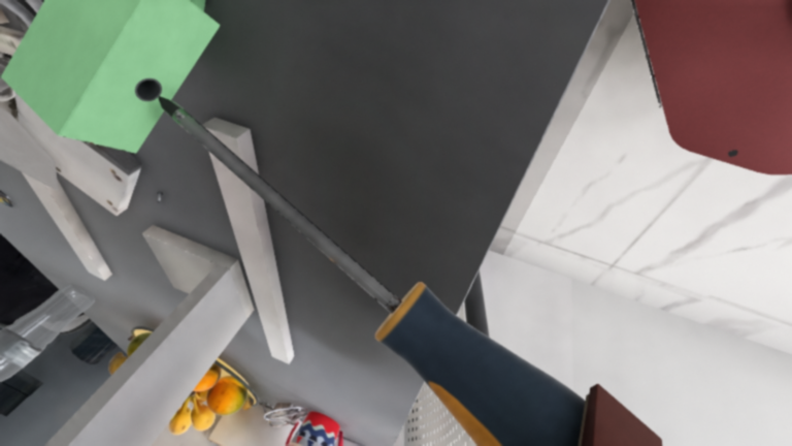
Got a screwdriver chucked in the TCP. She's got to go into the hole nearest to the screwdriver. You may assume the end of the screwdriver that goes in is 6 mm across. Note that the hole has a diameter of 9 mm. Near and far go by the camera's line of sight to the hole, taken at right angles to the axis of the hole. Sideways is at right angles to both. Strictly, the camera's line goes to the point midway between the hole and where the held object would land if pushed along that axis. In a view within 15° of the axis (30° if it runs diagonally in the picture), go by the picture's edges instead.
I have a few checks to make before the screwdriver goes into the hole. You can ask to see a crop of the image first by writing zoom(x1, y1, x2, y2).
zoom(110, 30, 220, 140)
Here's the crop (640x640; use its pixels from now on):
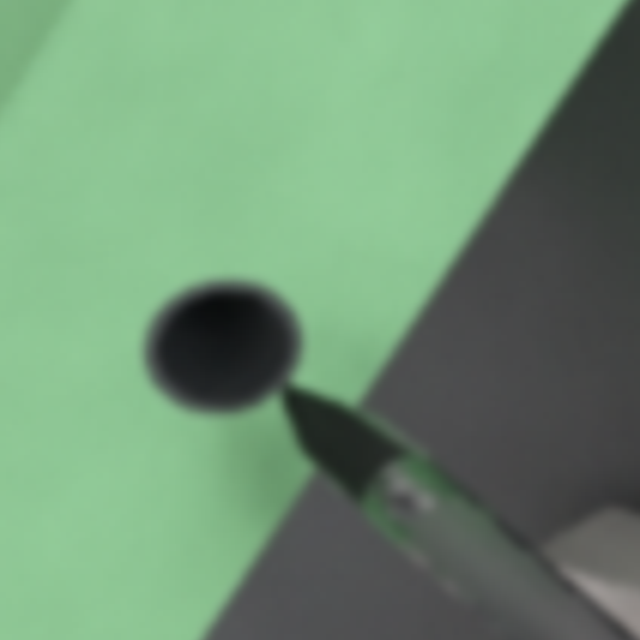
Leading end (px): (290, 391)
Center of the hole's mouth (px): (225, 348)
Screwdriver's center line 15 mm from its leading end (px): (435, 518)
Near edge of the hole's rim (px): (179, 306)
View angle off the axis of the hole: 41.2°
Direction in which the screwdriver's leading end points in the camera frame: [-0.76, -0.64, 0.11]
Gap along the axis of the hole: 6 mm
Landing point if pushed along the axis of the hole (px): (235, 341)
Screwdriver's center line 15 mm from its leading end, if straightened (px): (424, 511)
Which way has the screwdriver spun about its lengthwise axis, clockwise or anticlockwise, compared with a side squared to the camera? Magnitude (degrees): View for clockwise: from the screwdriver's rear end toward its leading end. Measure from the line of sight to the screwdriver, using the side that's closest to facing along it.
17.6° anticlockwise
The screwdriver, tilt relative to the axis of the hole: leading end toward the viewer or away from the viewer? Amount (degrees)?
4.2° toward
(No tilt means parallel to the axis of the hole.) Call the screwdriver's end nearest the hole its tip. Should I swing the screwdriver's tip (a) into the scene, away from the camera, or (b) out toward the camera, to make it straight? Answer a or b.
a
